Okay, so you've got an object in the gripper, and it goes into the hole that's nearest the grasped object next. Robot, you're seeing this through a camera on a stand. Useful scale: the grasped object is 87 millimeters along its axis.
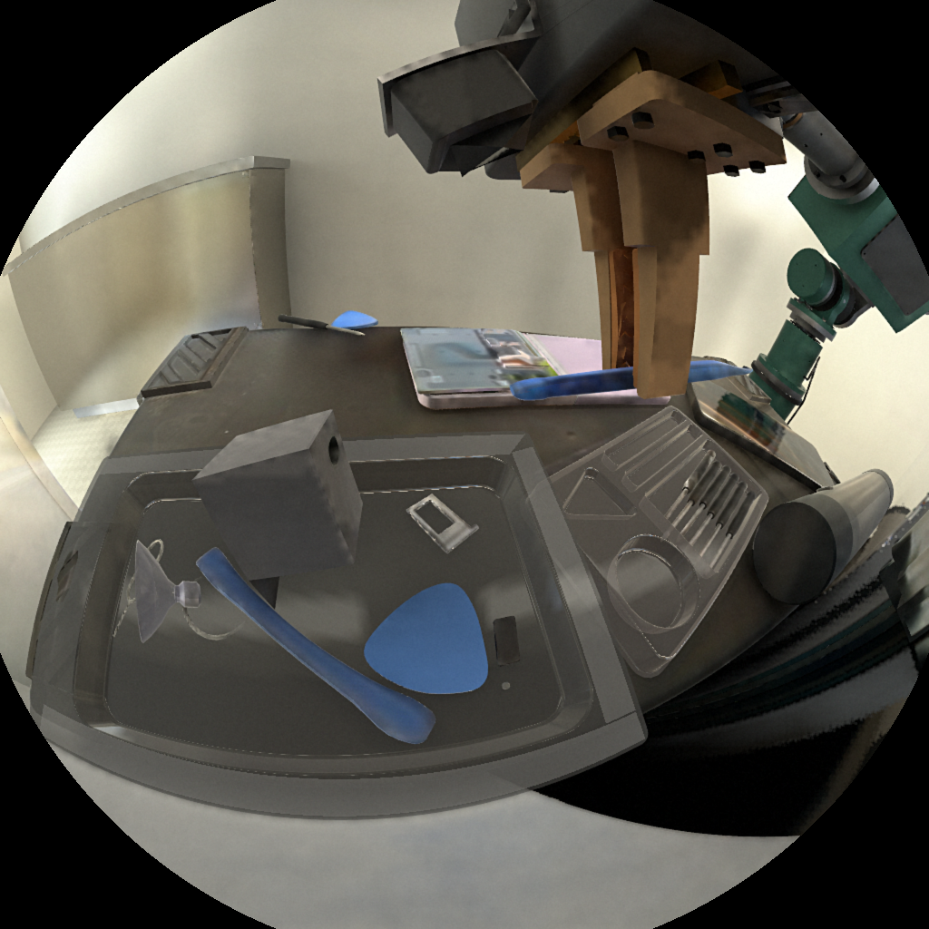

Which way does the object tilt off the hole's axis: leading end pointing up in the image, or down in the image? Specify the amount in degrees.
1° up
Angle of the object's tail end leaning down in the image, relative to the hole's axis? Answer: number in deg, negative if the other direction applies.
1
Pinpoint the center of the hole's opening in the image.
(334, 450)
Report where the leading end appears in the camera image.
(509, 392)
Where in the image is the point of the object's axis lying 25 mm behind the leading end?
(603, 379)
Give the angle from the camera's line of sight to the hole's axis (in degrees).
74
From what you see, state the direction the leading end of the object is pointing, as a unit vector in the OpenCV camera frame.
[-0.98, 0.19, -0.08]
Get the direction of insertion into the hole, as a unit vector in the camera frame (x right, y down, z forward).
[-0.97, 0.21, -0.08]
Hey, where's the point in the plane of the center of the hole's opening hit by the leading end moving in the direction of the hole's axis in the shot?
(330, 430)
